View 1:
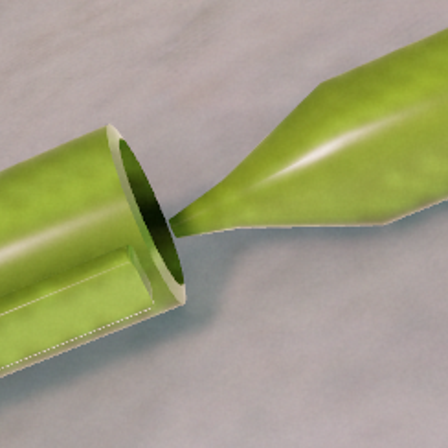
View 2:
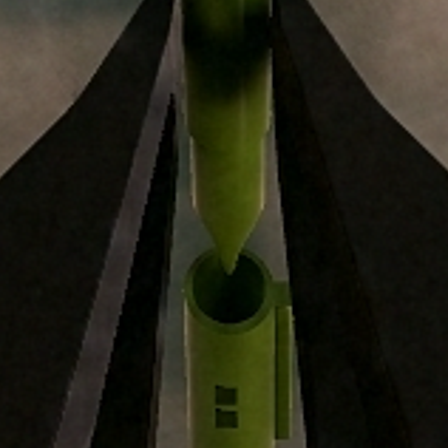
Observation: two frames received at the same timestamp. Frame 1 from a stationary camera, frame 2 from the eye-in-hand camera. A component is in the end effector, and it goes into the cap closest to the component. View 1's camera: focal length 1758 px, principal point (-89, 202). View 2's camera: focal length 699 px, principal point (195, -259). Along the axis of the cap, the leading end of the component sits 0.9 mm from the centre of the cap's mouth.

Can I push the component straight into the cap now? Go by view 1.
Yes. It's lined up and straight, so push it straight in.
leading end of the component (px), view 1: (172, 229)
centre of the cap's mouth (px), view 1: (151, 211)
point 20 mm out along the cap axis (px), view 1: (393, 111)
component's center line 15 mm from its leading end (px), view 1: (352, 153)
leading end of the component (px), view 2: (229, 269)
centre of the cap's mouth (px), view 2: (228, 285)
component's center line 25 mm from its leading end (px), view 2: (227, 148)
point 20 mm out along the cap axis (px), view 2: (227, 187)
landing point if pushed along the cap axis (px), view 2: (229, 273)
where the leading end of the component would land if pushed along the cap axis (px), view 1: (161, 233)
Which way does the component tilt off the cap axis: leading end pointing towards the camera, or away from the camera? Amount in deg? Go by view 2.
0 deg
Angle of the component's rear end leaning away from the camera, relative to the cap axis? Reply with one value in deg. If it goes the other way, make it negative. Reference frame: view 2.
0
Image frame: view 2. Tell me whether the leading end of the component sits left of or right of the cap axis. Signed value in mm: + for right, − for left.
+0.1
